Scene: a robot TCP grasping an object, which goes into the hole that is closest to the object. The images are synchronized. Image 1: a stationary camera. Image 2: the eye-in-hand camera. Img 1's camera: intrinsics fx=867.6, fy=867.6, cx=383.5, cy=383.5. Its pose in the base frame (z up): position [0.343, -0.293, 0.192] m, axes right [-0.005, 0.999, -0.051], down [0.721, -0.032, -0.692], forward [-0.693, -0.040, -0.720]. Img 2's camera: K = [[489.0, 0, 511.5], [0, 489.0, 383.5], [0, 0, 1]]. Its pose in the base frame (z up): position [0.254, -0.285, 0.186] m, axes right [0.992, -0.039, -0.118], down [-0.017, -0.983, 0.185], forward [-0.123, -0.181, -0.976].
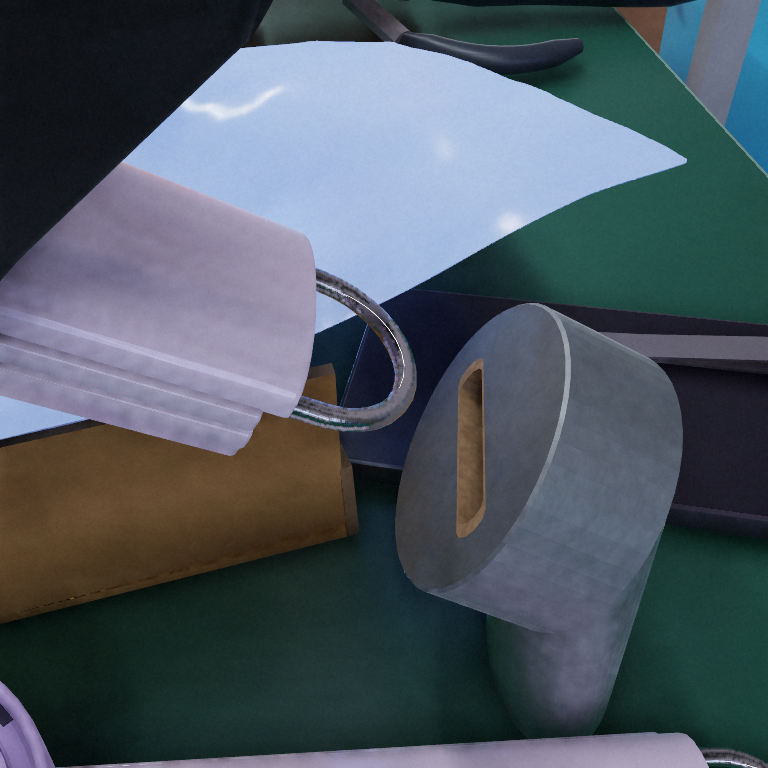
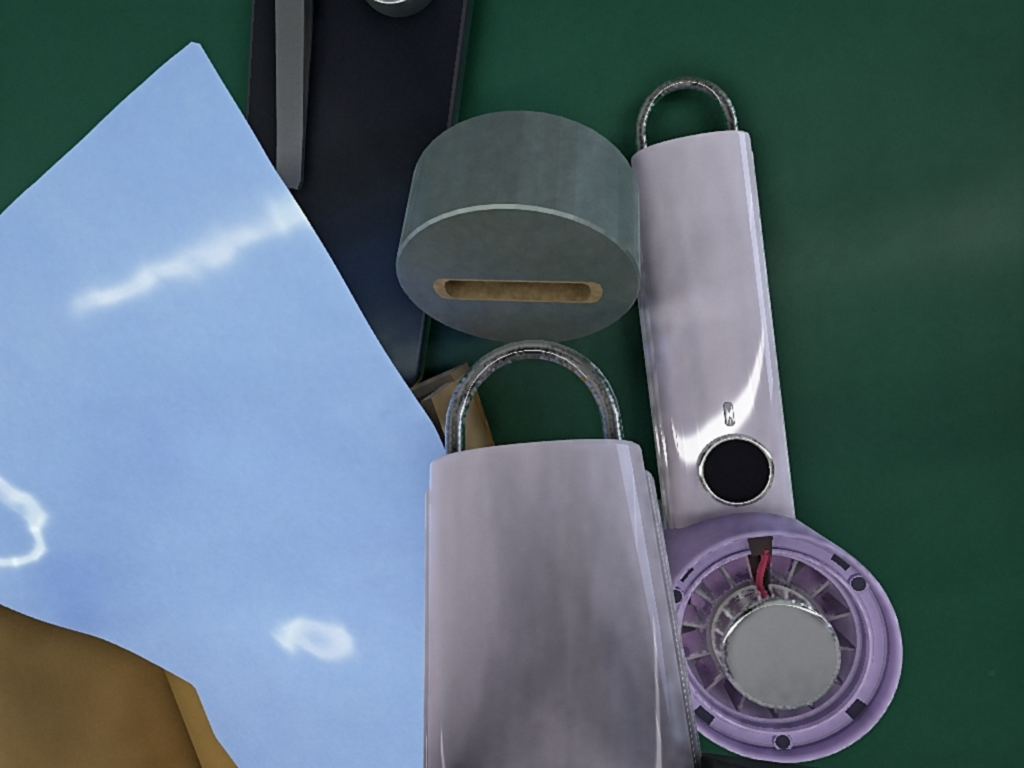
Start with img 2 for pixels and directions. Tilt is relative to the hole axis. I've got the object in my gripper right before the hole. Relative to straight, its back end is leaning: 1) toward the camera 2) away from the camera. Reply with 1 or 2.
1

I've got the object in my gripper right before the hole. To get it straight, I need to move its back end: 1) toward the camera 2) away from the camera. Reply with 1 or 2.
2

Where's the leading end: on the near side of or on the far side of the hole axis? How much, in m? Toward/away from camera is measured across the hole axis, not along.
Near side, 0.0136 m

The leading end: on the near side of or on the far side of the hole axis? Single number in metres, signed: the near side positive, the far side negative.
0.0136

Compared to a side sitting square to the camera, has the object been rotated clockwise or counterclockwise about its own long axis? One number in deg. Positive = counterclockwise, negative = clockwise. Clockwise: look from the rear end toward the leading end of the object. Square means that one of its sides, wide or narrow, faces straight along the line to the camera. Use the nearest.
2

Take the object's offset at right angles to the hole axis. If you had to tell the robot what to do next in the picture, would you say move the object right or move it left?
I'd say move it left.

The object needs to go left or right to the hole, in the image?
Left

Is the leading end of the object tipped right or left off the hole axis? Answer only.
Left

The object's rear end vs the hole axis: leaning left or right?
Right
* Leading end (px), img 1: (414, 374)
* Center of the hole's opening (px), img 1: (470, 441)
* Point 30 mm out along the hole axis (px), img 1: (324, 378)
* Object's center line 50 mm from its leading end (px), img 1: (106, 271)
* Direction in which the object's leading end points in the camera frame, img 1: [0.86, 0.28, 0.42]
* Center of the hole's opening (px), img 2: (516, 291)
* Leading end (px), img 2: (525, 341)
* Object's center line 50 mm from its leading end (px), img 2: (549, 631)
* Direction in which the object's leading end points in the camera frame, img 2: [-0.06, -0.92, 0.39]
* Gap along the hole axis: 0.0196 m
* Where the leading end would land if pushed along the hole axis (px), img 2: (531, 256)
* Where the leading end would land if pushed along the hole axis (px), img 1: (514, 419)
